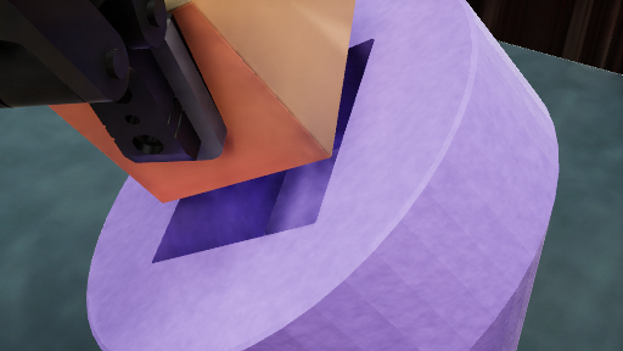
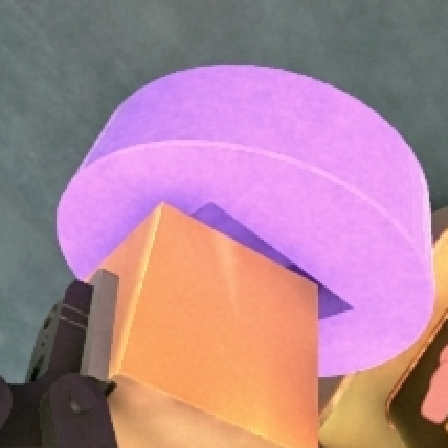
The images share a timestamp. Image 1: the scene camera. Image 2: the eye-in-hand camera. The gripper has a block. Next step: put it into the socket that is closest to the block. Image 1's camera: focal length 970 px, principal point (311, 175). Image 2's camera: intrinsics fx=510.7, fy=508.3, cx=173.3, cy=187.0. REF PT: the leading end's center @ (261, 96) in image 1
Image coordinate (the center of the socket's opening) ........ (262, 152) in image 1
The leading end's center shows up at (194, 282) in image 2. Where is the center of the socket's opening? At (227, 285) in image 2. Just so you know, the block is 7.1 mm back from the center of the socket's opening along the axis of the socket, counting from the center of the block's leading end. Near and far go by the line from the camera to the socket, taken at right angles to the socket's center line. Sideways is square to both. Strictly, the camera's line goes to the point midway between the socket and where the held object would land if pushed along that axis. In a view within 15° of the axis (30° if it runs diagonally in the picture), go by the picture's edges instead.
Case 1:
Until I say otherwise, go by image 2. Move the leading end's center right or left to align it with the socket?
Right

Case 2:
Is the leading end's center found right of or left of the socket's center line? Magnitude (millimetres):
Left, 10 mm

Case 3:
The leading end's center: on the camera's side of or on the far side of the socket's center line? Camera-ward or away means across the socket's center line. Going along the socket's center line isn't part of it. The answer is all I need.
Camera's side

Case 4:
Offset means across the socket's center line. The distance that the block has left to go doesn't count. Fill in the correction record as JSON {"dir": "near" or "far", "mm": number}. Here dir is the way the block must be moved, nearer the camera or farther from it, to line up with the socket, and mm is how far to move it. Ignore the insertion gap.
{"dir": "far", "mm": 7}

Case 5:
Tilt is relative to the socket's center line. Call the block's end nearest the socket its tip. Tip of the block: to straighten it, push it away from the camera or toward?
Toward

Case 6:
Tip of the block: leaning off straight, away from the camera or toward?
Away

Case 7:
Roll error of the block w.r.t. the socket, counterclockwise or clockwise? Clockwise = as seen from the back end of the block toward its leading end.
Counterclockwise
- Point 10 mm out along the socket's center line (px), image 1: (235, 126)
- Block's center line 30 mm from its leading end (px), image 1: (183, 17)
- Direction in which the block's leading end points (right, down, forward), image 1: [0.56, 0.54, 0.62]
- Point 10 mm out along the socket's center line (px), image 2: (219, 311)
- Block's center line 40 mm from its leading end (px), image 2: (174, 413)
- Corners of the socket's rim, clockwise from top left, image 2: (115, 265), (211, 200), (354, 308), (237, 346)
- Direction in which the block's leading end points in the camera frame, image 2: [0.15, -0.70, 0.70]
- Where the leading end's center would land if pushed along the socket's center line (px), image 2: (200, 264)
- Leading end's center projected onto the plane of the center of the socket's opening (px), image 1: (279, 115)

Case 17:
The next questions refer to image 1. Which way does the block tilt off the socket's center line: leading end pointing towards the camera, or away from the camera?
Away

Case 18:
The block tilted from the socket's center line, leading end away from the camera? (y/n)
Yes
